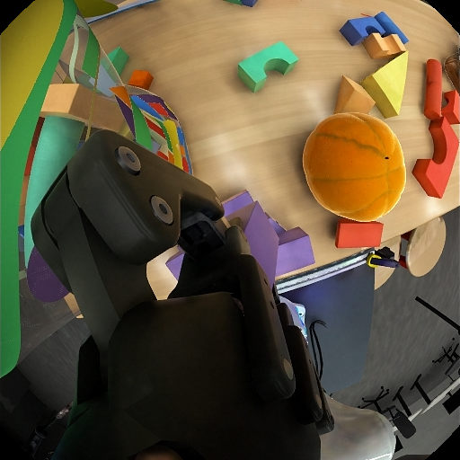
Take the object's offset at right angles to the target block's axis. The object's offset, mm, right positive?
3 mm
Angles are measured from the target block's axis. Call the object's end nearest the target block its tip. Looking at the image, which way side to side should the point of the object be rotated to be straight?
Left
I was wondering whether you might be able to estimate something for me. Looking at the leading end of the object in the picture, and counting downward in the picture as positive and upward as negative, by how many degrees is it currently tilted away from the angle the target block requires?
-11°
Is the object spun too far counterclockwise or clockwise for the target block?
Counterclockwise
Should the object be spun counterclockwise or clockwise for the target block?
Clockwise
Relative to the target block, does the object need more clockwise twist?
Yes.
